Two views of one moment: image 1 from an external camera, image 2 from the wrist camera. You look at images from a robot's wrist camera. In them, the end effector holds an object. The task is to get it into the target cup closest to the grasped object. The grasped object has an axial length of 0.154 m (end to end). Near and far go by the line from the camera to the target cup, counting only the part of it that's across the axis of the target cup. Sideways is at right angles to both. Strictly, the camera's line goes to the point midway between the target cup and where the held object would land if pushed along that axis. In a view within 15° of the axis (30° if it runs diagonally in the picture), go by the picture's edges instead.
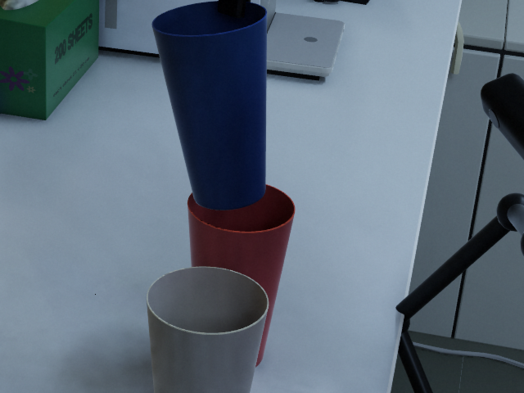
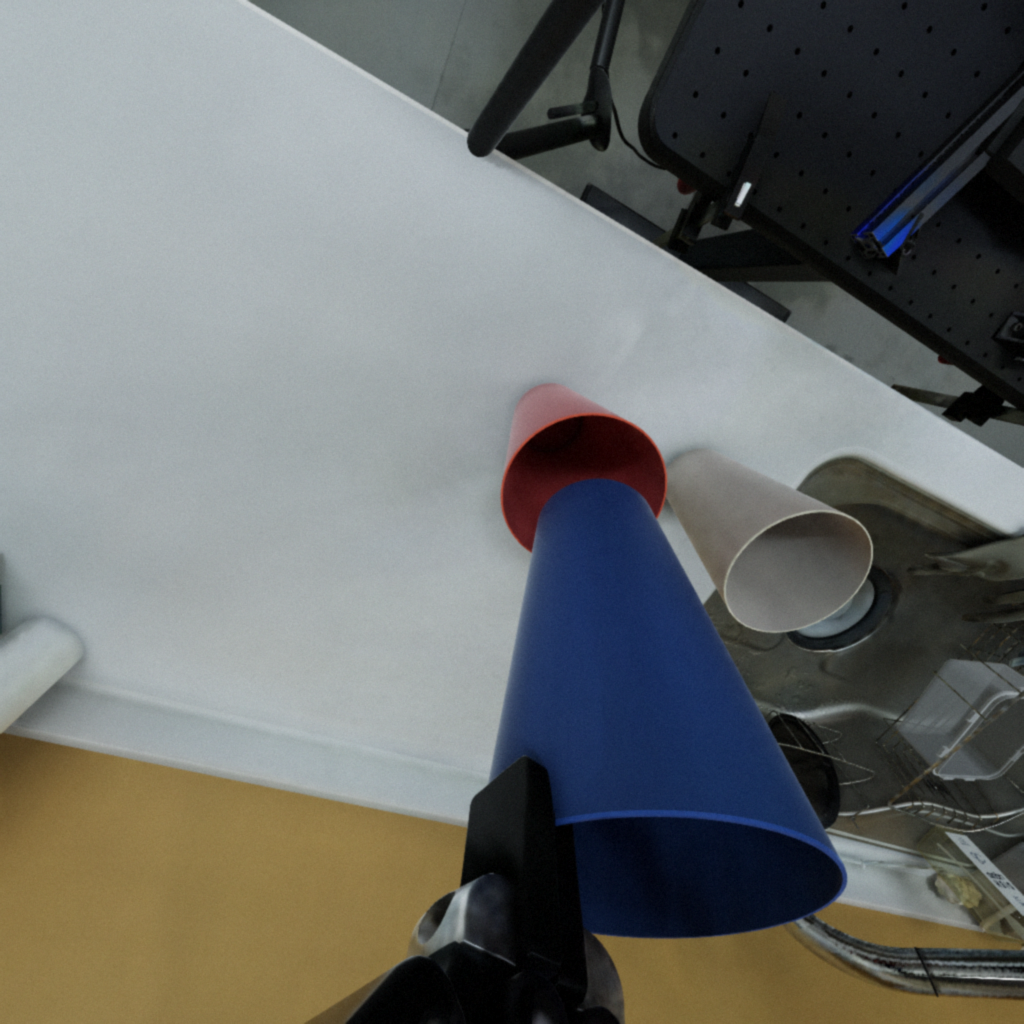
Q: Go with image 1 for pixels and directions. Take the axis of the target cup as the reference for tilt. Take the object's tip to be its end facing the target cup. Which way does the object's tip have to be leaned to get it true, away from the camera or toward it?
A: Away
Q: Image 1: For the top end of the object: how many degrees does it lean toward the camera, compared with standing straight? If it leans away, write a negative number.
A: -4.0°
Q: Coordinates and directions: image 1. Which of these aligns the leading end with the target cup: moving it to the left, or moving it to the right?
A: Right
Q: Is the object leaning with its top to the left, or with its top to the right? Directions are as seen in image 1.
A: Top to the left
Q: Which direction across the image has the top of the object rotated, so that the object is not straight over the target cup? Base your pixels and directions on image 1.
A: Left
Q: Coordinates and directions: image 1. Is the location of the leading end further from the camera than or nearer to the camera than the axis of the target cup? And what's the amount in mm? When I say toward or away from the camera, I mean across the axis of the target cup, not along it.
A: Nearer, 6.7 mm
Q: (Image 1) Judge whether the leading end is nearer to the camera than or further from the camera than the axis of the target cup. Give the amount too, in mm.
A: Nearer, 6.7 mm
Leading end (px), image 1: x=229, y=195
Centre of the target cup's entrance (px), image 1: x=241, y=205
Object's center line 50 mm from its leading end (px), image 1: x=223, y=140
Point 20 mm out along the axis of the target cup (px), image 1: x=243, y=184
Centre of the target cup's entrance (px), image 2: x=584, y=495
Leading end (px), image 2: x=593, y=524
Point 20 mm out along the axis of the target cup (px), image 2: x=591, y=512
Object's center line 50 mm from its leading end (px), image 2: x=604, y=593
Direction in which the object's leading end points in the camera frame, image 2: [0.06, -0.58, 0.81]
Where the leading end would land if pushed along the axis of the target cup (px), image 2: x=589, y=514
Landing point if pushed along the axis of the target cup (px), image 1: x=229, y=208
